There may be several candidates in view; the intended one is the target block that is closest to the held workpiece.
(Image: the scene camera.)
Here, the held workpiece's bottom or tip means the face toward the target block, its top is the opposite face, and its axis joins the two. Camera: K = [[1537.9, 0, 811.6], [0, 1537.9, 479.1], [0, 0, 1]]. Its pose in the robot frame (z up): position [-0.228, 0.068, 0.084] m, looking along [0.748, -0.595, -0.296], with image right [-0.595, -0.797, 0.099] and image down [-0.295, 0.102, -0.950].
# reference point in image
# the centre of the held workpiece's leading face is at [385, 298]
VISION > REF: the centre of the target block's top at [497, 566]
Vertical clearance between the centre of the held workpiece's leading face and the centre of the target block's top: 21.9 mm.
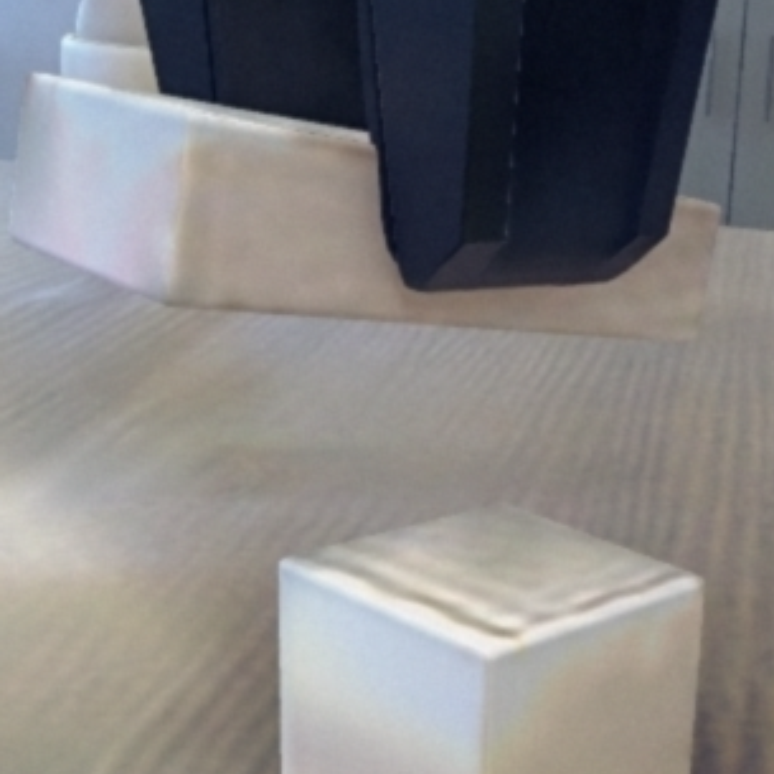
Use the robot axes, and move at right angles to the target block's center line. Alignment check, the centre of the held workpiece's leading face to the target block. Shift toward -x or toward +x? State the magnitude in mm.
-x, 18.4 mm
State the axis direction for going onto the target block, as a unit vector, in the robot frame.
[0.00, 0.00, -1.00]
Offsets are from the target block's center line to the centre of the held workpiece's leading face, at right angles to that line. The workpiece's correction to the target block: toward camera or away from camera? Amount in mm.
Toward camera, 15.2 mm.
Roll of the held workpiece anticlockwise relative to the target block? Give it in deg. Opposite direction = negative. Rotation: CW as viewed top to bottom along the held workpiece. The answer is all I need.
-5.0
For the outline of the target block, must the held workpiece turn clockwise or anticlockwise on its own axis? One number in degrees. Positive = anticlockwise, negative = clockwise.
5.0
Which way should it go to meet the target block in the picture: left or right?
Right
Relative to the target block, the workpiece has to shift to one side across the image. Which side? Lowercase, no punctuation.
right
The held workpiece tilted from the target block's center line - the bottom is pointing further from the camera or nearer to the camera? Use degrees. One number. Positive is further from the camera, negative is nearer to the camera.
-4.7
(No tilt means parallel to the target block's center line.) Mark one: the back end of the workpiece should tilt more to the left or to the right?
left
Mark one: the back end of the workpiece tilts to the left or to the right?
right
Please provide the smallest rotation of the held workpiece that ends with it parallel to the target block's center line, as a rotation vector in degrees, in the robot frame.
[-8, -1, 0]
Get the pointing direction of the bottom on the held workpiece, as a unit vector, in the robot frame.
[-0.02, 0.14, -0.99]
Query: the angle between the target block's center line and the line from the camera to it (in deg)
68.8°
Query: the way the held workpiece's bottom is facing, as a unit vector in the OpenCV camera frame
[-0.20, 0.96, 0.19]
